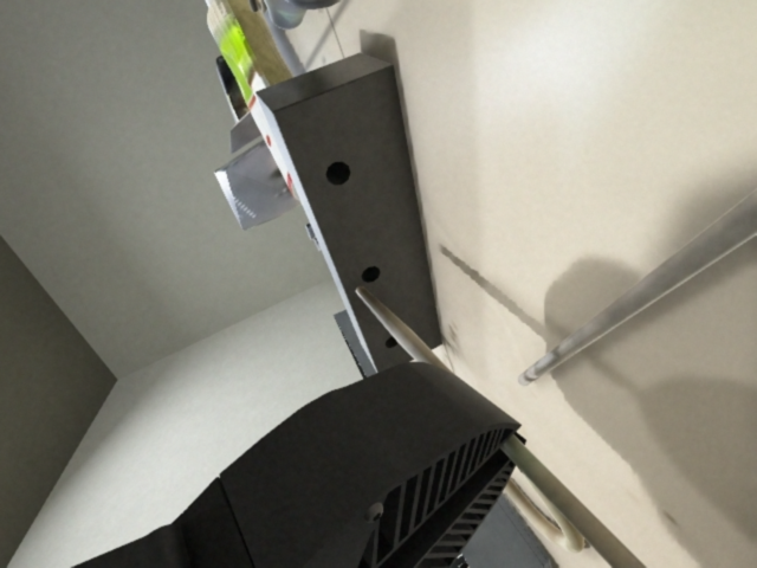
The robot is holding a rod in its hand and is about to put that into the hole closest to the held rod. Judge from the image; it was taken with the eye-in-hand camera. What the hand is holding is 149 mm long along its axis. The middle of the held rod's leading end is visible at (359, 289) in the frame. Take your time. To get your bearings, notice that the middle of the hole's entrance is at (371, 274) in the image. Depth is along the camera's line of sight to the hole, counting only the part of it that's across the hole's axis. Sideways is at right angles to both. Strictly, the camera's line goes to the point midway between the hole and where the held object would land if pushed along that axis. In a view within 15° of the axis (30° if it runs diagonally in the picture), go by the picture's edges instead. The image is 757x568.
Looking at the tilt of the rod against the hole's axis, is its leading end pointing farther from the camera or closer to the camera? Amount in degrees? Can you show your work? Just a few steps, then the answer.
If it were straight, the rod would be seen about 43° from end-on
It's seen about 39° from end-on
Its back end leans 43 - 39 = 4° closer to the camera, so its leading end points farther from the camera
So: farther, 4 degrees
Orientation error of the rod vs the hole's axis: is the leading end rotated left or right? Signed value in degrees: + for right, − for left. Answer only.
-7
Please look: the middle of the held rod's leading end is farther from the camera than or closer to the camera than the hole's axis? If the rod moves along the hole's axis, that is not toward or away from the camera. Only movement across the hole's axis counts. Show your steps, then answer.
Leading end at (359, 289), hole at (371, 274)
Gap along the axis ≈ 10.3 mm
Pushed straight in, it lands at (351, 276)
Its miss has a component of 9.3 px closer to the camera
Scale that way ≈ 1.65 px/mm
Offset = 9.3 / 1.65 = 5.6 mm
So: closer
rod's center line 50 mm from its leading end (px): (426, 358)
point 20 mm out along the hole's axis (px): (389, 300)
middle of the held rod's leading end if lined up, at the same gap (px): (380, 287)
